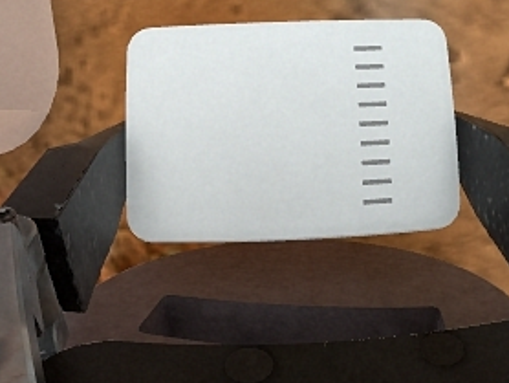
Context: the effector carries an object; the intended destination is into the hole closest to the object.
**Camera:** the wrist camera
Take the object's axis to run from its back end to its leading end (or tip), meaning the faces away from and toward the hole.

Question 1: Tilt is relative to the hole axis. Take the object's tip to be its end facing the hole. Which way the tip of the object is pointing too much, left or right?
It points too much to the right.

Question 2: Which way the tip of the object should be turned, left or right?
It should be turned to the left.

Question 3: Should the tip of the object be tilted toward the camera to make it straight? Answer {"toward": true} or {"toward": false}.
{"toward": false}

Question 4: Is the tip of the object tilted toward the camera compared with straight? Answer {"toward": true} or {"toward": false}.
{"toward": true}

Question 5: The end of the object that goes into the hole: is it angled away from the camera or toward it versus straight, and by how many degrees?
Toward the camera, 15°
